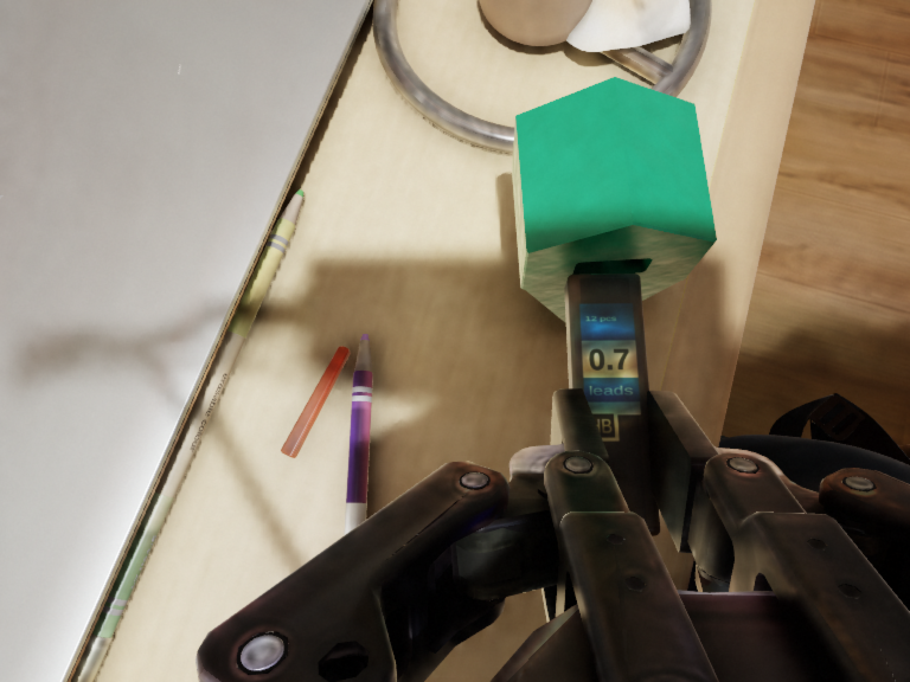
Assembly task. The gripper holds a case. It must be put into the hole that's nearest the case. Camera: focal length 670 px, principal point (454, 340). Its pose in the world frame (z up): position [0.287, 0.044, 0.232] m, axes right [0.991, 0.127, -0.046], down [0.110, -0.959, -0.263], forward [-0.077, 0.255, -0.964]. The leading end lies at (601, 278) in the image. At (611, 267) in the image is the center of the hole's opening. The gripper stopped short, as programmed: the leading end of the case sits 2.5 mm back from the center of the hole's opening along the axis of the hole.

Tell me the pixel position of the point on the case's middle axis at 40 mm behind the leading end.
(610, 429)
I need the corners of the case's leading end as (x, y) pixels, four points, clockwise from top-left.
(567, 272), (641, 271), (633, 284), (563, 285)
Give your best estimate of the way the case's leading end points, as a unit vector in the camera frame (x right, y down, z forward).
[0.00, -0.96, 0.27]
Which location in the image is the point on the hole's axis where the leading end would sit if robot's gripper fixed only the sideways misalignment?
(612, 276)
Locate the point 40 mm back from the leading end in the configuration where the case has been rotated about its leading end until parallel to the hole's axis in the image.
(617, 429)
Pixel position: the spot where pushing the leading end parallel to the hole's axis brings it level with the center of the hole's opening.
(600, 269)
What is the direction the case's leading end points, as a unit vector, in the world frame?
[-0.13, 0.99, -0.01]
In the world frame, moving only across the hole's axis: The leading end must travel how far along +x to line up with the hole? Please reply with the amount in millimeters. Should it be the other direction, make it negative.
2.7
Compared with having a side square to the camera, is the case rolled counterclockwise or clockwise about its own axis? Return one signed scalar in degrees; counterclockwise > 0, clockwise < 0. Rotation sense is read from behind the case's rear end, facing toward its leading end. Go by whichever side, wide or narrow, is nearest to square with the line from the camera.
-10.9
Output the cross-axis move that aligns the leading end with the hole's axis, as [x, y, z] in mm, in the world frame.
[2.7, 0.5, 1.1]
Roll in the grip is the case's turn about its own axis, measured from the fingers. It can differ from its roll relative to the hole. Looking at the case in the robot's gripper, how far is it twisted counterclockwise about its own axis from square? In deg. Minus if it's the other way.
0.0
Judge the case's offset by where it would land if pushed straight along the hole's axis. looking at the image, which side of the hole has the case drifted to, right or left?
left
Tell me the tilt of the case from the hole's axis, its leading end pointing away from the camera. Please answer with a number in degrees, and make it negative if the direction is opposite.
1.1
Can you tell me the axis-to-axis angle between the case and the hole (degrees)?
2.7°
